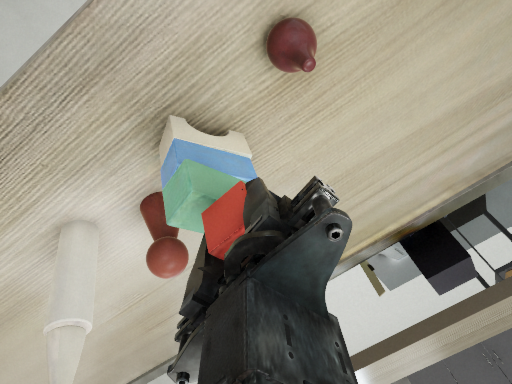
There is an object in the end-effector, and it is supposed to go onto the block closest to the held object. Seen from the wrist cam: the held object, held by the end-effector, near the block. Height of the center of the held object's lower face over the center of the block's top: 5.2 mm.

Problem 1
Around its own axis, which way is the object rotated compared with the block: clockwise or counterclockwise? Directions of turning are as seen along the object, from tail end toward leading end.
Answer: clockwise

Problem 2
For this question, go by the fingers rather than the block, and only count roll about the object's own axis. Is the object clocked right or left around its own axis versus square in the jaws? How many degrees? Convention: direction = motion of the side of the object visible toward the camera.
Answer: 9° right

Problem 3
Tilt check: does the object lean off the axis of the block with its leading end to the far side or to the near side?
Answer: far side

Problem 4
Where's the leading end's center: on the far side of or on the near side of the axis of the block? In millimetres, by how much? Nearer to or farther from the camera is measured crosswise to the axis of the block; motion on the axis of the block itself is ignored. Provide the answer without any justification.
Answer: 12 mm to the near side

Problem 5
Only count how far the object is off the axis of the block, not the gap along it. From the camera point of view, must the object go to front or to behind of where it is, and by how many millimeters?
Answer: To behind, 12 mm

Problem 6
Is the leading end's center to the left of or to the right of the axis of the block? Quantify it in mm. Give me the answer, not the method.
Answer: 11 mm right

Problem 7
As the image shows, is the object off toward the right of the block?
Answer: Yes
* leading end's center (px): (238, 208)
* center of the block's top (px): (221, 221)
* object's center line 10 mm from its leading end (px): (242, 220)
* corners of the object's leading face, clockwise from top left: (200, 213), (238, 178), (274, 204), (237, 235)
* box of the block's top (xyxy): [165, 190, 271, 245]
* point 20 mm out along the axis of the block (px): (228, 248)
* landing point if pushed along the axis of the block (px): (236, 202)
